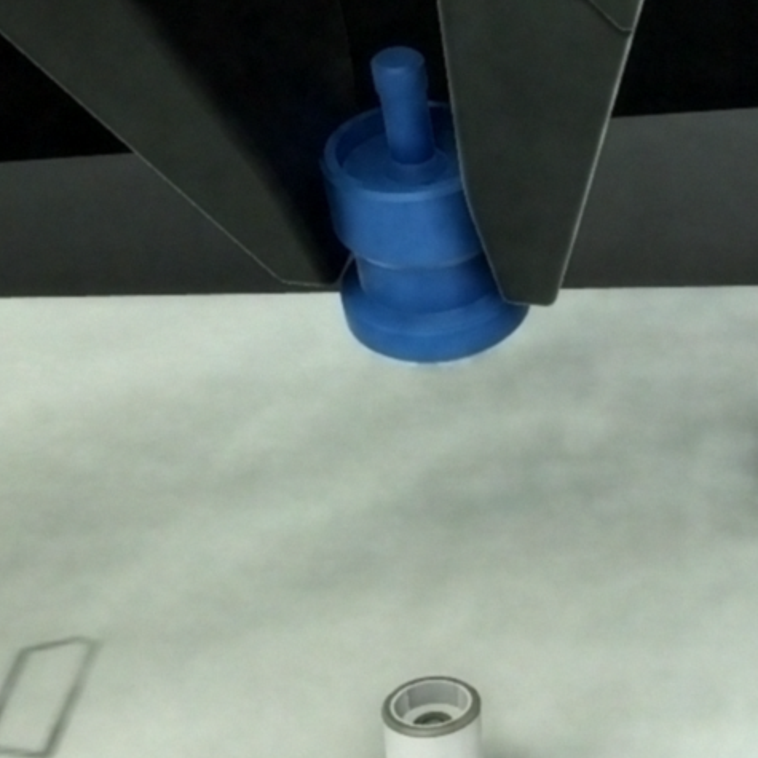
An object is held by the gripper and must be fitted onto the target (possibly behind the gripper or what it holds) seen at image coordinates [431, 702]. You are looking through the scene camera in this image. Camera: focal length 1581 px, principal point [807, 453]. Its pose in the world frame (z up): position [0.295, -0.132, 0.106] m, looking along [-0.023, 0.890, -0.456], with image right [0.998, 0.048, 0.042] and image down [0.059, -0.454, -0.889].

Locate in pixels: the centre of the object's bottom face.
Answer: [439, 308]

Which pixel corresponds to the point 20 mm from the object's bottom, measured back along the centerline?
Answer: [401, 86]

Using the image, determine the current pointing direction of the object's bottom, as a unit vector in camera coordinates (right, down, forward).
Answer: [-0.02, 0.73, 0.68]

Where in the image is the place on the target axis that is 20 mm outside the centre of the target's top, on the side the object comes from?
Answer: [414, 500]

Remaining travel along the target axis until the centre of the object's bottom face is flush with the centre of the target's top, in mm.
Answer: 34.4 mm

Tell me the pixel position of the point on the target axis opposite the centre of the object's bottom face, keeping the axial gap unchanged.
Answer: [401, 335]

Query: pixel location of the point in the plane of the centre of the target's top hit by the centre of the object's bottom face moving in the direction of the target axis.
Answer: [464, 664]

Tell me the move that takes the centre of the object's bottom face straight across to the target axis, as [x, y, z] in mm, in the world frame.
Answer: [-1.5, -5.8, 0.0]

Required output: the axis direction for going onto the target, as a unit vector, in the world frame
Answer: [0.00, 0.00, -1.00]

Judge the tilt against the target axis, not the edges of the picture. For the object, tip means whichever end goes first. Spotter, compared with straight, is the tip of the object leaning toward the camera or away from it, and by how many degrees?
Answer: Away from the camera, 15.3°

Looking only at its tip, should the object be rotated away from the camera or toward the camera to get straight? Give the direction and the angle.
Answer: Toward the camera, 15.3°

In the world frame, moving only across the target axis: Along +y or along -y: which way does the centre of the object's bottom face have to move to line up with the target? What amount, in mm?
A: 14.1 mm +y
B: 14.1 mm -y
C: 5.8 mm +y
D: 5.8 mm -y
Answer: D

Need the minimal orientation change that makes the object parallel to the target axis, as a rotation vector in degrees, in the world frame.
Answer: [-16, 0, 0]

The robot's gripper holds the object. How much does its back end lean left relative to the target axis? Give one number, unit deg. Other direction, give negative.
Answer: 4.7

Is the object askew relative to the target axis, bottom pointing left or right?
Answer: Right

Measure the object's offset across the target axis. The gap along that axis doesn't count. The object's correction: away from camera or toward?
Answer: Toward the camera.

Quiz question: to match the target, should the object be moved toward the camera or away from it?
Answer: Toward it
